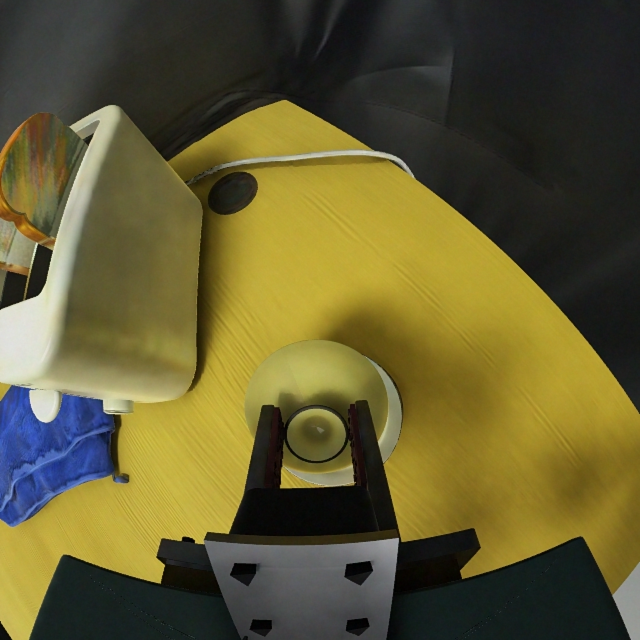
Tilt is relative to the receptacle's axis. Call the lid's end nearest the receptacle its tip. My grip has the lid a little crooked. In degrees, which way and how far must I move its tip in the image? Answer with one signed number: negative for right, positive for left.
-8°
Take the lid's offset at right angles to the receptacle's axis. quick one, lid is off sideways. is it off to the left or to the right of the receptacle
to the left
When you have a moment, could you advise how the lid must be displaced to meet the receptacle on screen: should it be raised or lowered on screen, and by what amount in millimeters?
Lowered, 5.4 mm
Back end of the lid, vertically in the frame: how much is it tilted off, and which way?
19°, down
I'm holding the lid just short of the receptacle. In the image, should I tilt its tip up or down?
Down
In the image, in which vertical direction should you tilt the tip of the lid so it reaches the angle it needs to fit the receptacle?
Down
